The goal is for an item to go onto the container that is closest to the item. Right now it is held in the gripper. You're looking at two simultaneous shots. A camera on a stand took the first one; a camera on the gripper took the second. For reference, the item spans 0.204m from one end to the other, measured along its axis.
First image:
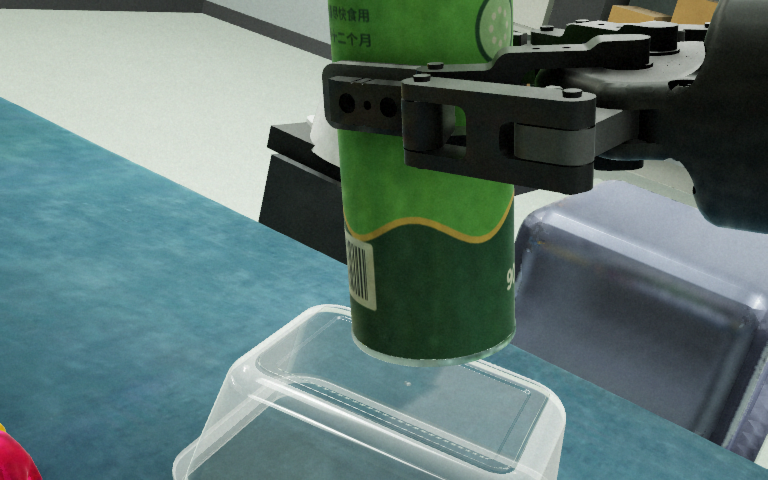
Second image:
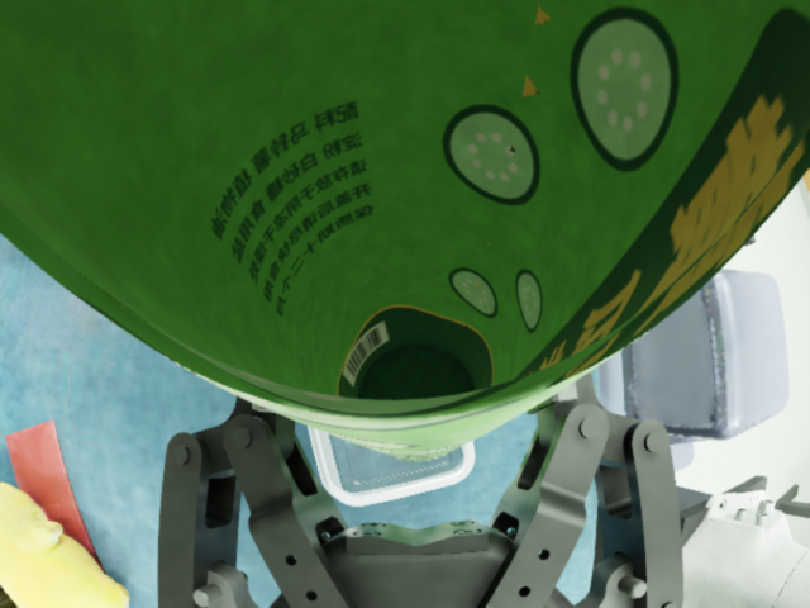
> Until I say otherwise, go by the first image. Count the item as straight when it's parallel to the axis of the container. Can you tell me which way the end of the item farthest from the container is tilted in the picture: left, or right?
Left
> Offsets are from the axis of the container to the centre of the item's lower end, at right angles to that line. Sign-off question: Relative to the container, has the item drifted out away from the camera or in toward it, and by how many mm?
Out away from the camera, 15.1 mm
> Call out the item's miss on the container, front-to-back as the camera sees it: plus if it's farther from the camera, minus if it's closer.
+15.1 mm
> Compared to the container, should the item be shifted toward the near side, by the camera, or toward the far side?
Toward the near side, 15.1 mm.
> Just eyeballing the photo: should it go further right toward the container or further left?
It should go further left.
